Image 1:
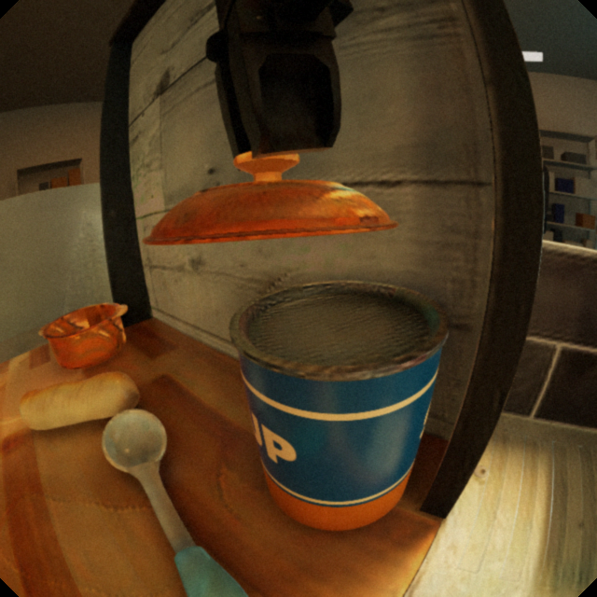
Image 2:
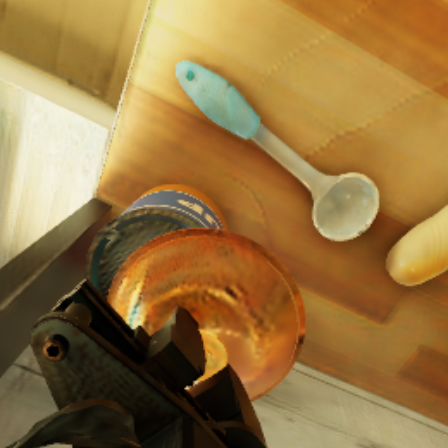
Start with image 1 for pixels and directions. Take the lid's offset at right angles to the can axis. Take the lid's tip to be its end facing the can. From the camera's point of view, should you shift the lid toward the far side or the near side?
The near side

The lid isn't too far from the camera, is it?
Yes, it is.

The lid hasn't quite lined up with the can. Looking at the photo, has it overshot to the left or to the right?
It has overshot to the left.
